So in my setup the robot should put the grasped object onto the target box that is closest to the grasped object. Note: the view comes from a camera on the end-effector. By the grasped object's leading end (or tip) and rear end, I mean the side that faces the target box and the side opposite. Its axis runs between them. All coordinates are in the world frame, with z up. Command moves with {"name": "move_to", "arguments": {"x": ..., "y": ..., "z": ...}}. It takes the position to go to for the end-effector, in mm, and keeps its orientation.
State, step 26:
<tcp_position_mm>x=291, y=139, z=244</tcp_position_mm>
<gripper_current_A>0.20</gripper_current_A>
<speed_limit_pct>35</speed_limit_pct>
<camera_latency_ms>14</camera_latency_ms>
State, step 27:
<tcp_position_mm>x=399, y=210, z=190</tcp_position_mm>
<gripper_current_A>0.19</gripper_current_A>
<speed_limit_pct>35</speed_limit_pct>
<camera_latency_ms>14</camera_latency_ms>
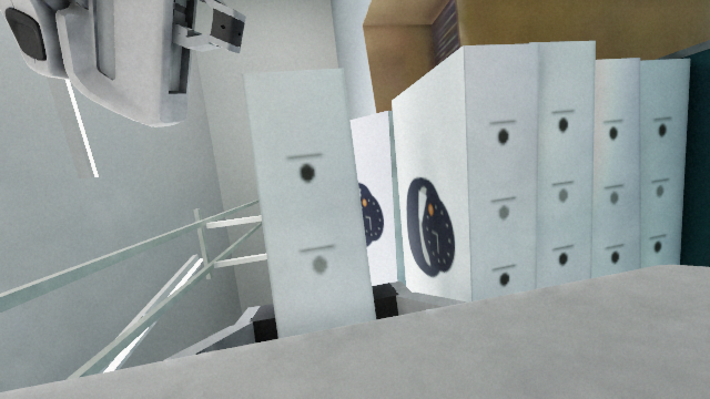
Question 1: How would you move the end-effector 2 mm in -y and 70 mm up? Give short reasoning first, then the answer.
Now at x=399, y=210, z=190
Move by x=0, y=-2, z=70
x: 399 + 0 = 399
y: 210 - 2 = 208
z: 190 + 70 = 260
Answer: {"name": "move_to", "arguments": {"x": 399, "y": 208, "z": 260}}
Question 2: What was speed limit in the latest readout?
35%
